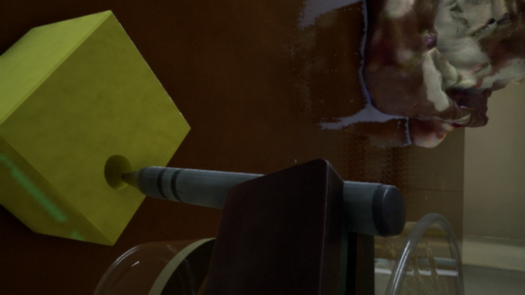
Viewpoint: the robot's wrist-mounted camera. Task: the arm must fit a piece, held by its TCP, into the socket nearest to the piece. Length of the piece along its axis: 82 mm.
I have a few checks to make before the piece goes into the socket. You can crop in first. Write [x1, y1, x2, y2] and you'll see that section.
[90, 80, 250, 240]
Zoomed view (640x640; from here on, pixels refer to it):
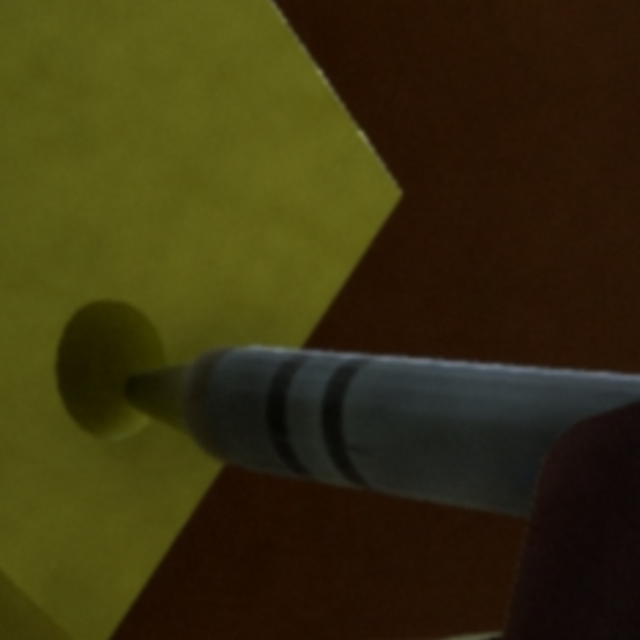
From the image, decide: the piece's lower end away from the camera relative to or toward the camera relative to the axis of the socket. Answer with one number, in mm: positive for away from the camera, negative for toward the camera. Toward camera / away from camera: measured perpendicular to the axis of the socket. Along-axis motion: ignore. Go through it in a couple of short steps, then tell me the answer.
Leading end at (138, 391), socket at (113, 367)
Gap along the axis ≈ 1.5 mm
Pushed straight in, it lands at (123, 390)
Its miss has a component of 12.1 px away from the camera
Scale that way ≈ 11.63 px/mm
Offset = 12.1 / 11.63 = 1.0 mm
So: 1.0
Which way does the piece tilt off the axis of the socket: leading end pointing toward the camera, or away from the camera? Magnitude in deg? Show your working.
If it were straight, the piece would be seen about 41° from end-on
It's seen about 30° from end-on
Its back end leans 41 - 30 = 11° toward the camera, so its leading end points away from the camera
So: 11° away
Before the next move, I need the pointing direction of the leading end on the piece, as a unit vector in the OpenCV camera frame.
[-0.71, -0.01, 0.70]
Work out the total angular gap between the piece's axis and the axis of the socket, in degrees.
12
